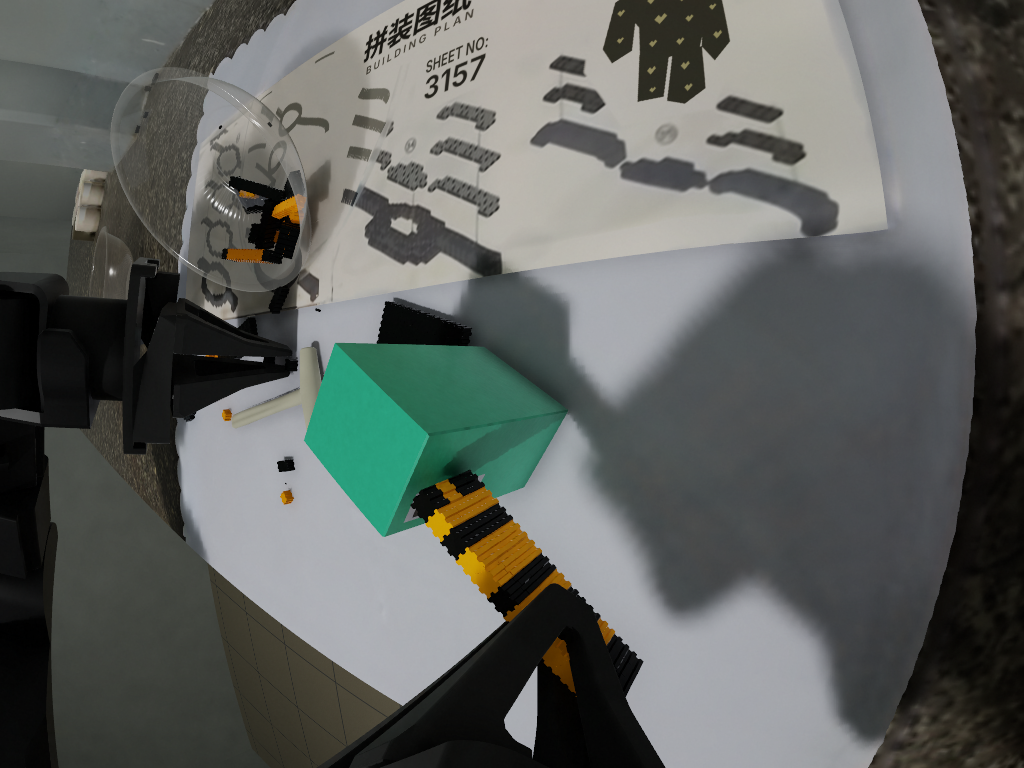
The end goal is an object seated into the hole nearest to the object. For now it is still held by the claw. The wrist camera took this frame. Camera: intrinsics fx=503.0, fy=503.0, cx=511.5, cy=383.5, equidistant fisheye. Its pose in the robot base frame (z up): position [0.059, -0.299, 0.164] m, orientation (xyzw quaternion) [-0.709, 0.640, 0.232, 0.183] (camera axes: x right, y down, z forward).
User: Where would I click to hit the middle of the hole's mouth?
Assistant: [446, 497]

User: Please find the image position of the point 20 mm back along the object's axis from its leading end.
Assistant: [486, 540]

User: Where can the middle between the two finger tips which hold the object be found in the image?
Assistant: [560, 604]

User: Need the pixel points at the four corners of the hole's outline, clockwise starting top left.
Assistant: [422, 494], [478, 478], [467, 499], [411, 518]

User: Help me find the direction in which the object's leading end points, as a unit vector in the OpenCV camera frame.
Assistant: [-0.65, -0.71, 0.28]

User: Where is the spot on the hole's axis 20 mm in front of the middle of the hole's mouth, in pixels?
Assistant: [491, 540]

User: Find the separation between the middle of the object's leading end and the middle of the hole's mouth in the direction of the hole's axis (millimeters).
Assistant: 2

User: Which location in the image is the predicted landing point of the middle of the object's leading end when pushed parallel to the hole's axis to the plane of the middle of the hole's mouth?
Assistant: [435, 480]

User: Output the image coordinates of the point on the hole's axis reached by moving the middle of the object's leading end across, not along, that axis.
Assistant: [451, 502]

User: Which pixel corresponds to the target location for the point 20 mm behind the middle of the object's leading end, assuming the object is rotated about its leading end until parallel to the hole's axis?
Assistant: [490, 532]

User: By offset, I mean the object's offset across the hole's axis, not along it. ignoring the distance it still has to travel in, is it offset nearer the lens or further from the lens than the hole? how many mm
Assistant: nearer the lens, 13 mm

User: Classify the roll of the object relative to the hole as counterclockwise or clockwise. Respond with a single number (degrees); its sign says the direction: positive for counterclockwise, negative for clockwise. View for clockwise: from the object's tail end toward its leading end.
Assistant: -1

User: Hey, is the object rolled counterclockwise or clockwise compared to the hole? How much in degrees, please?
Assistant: 1° clockwise

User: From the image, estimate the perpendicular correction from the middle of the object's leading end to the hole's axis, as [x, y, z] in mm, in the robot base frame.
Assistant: [-8.3, 4.1, -9.8]

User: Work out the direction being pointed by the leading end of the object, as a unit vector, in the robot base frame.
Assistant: [0.63, 0.77, 0.10]

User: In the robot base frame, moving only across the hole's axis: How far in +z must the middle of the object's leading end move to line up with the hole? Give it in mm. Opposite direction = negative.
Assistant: -10

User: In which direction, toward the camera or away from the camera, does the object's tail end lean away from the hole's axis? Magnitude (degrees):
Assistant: 13° away

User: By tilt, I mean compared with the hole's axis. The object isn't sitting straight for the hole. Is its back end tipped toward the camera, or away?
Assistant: Away

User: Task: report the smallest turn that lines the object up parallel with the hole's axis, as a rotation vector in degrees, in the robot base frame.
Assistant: [-5, 3, 13]
